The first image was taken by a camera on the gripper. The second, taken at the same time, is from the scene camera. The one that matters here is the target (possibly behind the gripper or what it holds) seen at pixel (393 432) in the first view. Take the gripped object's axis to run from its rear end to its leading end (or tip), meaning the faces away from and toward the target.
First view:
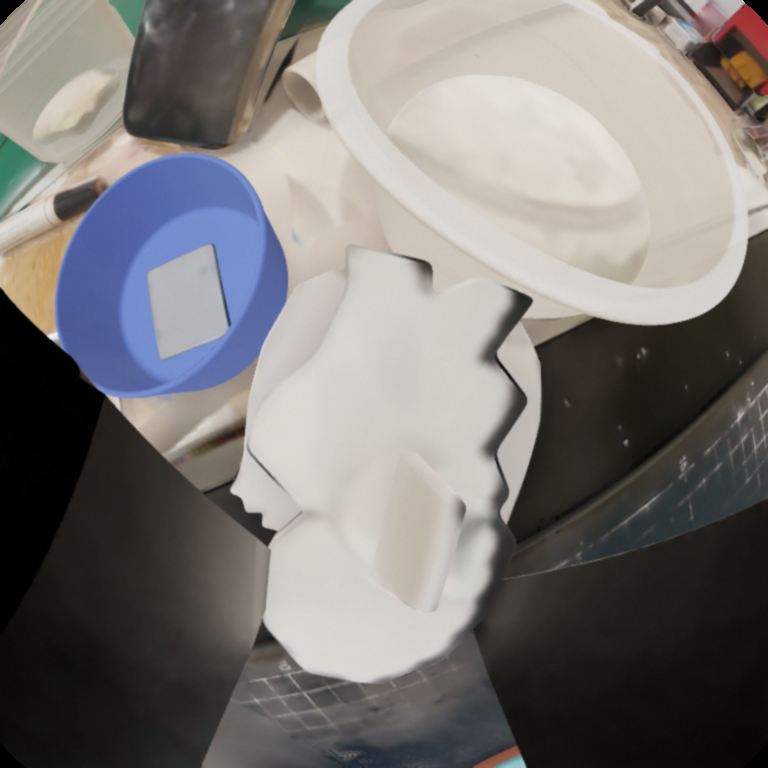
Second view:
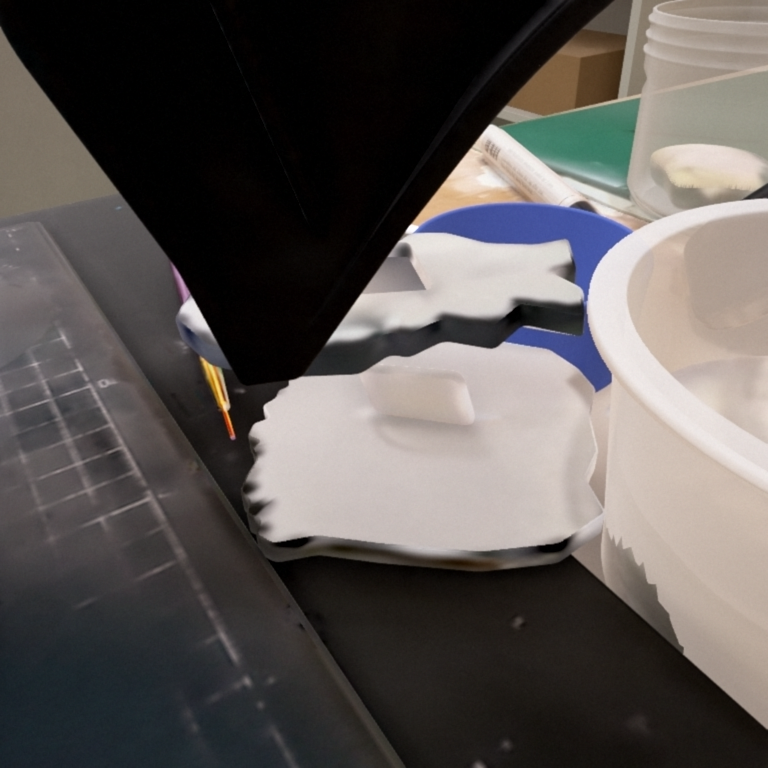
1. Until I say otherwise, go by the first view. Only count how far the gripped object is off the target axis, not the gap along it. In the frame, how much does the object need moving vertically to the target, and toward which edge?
9.4 mm, toward the top edge
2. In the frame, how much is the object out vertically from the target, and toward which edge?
9.4 mm, toward the bottom edge
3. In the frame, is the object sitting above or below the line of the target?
Below
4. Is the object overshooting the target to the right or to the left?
left
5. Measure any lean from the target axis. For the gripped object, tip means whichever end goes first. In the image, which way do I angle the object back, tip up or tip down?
Tip down
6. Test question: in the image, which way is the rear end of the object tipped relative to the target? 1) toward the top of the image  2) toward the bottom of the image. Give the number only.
2
